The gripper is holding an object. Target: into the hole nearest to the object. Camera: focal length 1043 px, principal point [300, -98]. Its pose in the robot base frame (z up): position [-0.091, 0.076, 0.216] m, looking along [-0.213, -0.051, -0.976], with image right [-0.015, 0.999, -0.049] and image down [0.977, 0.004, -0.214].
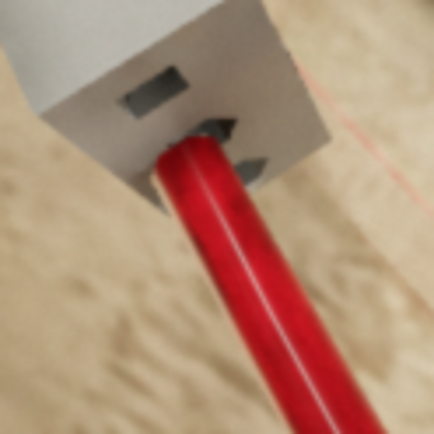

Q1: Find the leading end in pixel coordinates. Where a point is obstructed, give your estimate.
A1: [179, 151]

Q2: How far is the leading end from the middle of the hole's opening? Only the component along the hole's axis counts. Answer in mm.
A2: 0.4 mm

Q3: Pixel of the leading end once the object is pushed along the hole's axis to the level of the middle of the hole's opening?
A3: [178, 149]

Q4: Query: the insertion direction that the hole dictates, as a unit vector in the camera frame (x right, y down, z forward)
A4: [-0.50, -0.71, 0.49]

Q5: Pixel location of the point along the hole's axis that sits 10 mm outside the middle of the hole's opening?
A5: [235, 207]

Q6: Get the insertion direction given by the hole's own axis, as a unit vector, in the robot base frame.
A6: [-0.79, -0.53, -0.30]

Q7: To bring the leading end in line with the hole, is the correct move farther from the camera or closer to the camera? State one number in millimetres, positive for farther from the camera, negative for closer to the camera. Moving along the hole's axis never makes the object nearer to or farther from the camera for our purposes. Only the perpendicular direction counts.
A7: 1.6

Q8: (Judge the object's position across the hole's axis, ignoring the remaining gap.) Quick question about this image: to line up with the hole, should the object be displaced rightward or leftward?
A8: It should be displaced rightward.

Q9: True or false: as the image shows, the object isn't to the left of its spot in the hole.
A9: False

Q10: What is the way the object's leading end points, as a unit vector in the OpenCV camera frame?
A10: [-0.51, -0.71, 0.48]

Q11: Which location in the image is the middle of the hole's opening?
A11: [199, 142]

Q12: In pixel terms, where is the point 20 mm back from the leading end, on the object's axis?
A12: [255, 288]

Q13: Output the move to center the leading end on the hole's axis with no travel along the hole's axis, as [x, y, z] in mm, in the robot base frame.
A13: [-0.9, 2.4, -1.9]

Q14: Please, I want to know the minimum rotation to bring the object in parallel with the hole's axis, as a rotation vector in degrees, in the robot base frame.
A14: [0, 0, 0]
